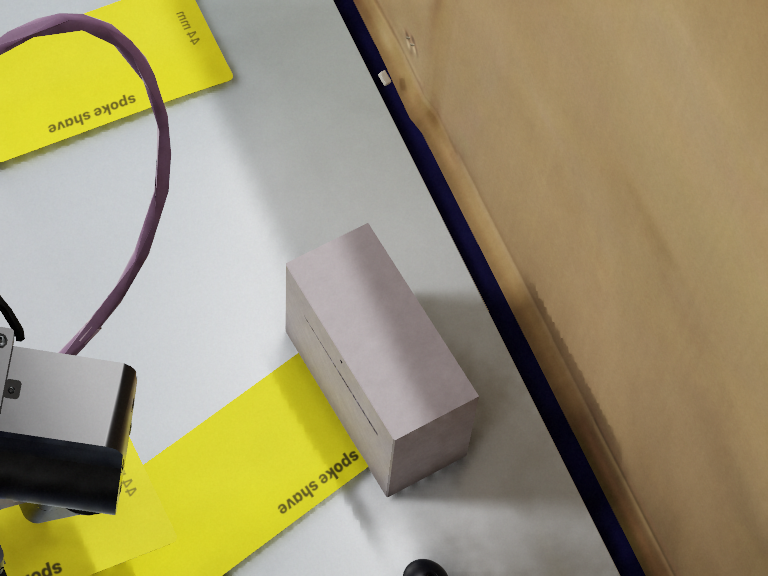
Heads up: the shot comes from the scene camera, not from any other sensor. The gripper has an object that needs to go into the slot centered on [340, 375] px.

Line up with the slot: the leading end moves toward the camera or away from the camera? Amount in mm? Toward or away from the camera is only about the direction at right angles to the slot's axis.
Hard to tell from this view: somewhere between 11 mm away and 22 mm away. I'd look again from closer, or from another side.
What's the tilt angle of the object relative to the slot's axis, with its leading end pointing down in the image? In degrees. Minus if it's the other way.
6
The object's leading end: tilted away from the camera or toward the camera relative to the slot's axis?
Away
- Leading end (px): [147, 474]
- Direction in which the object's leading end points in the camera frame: [0.88, -0.33, 0.34]
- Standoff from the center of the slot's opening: 113 mm
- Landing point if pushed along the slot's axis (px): [348, 372]
